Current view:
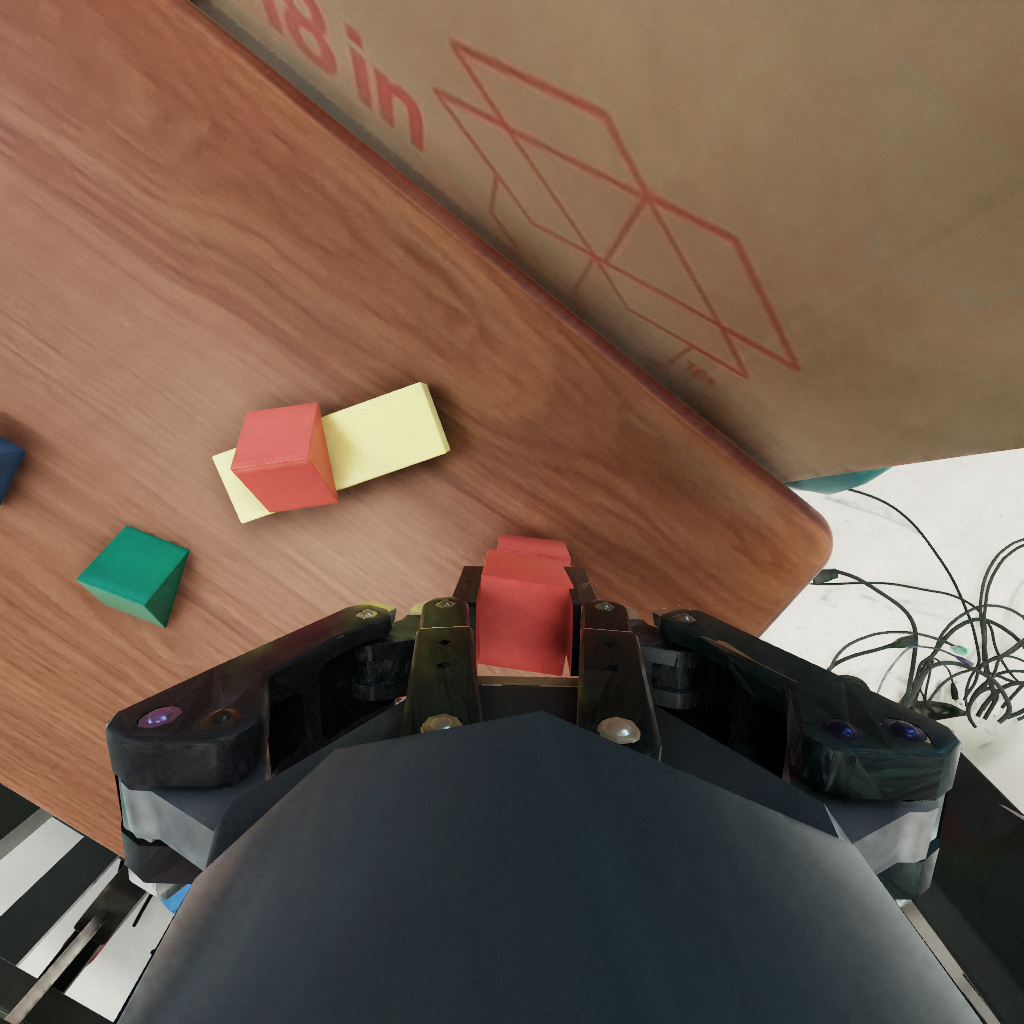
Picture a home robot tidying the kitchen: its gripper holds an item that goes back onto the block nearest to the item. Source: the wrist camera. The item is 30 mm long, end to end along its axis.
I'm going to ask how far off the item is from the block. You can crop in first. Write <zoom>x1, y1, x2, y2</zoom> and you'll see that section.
<zoom>430, 510, 610, 690</zoom>
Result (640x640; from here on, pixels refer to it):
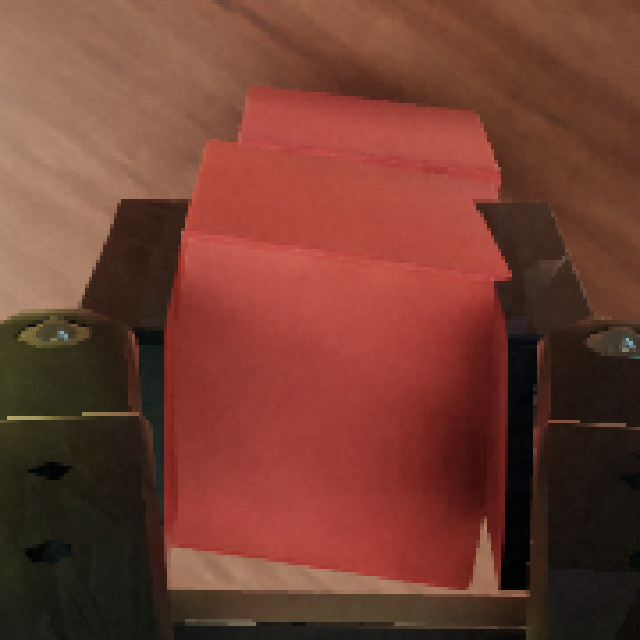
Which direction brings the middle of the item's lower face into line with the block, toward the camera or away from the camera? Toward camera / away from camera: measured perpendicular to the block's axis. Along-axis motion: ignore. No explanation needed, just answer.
away
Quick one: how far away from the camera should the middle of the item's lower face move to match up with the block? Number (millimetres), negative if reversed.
3.3
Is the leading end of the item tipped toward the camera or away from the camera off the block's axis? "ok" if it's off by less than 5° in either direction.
ok
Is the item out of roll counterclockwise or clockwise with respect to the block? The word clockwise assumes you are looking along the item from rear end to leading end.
clockwise
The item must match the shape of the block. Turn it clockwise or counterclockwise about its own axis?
counterclockwise
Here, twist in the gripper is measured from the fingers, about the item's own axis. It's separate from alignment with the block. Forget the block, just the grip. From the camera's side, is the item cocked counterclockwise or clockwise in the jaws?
clockwise
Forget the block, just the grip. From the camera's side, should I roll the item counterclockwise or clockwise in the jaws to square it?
counterclockwise
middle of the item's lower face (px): (328, 294)
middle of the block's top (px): (352, 288)
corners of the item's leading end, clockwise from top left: (206, 136), (496, 181), (446, 446), (166, 403)
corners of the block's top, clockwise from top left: (235, 138), (504, 171), (465, 432), (204, 401)
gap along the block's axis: 10.9 mm
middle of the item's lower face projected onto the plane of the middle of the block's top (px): (328, 260)
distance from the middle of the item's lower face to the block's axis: 4.1 mm
